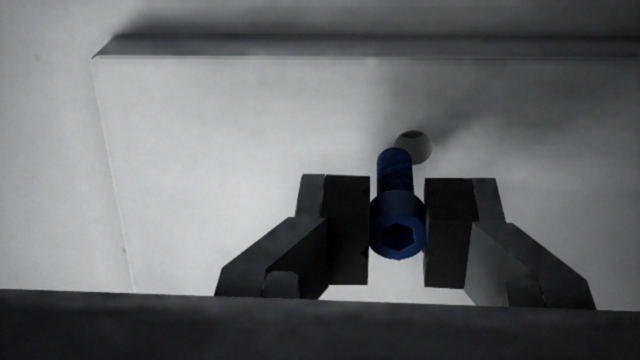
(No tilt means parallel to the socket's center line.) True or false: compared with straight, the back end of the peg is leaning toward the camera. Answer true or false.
false
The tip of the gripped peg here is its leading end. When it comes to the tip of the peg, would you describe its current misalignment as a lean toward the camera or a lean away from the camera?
Toward
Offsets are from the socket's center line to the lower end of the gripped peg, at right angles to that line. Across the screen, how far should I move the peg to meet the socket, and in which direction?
5 mm to the right
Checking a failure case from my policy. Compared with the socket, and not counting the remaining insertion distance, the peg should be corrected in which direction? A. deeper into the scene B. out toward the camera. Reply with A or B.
B
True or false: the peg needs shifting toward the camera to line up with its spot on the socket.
True
